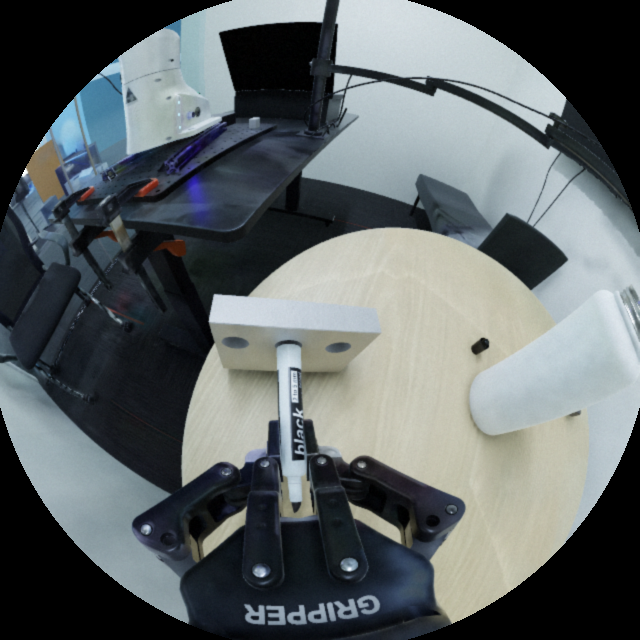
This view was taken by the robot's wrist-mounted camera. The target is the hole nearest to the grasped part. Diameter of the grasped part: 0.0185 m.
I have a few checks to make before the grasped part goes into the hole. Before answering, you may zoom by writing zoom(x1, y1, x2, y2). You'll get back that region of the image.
zoom(240, 310, 390, 460)
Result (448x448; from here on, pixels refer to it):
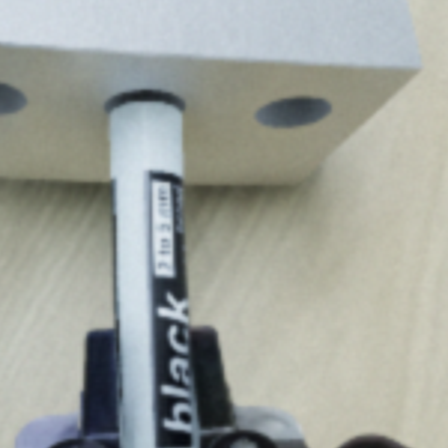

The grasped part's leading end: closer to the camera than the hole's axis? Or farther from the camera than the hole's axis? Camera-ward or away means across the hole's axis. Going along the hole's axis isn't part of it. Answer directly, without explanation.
farther

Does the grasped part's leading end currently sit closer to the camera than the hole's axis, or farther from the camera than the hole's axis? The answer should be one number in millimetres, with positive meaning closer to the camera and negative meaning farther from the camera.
-3

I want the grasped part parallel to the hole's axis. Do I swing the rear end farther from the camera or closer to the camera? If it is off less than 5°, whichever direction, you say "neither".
neither

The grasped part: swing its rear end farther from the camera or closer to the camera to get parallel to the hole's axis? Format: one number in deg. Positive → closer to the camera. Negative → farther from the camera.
-1

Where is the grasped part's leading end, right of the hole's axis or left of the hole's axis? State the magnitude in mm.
0 mm

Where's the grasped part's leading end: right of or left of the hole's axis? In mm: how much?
0 mm
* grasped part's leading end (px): (145, 115)
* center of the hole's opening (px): (144, 107)
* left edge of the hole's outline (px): (103, 108)
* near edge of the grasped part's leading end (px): (145, 100)
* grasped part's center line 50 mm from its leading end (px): (151, 312)
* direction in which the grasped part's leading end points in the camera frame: [-0.07, -0.86, 0.51]
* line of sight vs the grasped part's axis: 66°
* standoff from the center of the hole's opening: 1 mm
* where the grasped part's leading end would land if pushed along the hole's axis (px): (145, 112)
